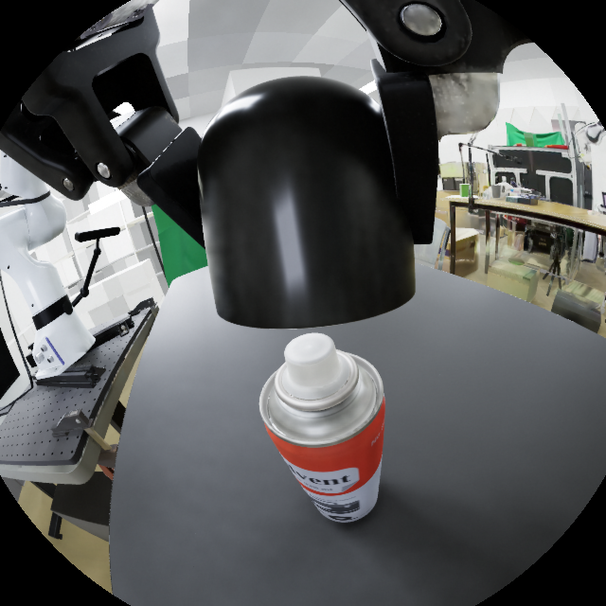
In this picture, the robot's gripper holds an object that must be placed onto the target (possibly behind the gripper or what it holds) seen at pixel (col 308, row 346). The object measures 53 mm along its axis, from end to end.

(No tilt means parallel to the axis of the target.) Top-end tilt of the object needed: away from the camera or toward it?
The top end needs tilting 10° toward the camera.

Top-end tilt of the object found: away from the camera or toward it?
The top end is tilted 10° away from the camera.

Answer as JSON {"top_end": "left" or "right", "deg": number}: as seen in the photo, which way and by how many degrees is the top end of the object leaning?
{"top_end": "right", "deg": 6}

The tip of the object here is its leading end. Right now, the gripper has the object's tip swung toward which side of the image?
Left

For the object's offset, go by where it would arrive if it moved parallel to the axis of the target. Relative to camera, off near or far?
Near
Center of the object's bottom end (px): (315, 291)
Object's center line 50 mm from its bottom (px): (293, 112)
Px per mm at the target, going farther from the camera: 1.7

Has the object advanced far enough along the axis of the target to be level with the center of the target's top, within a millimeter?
No
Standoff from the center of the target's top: 23 mm
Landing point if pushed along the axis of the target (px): (328, 357)
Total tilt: 11°
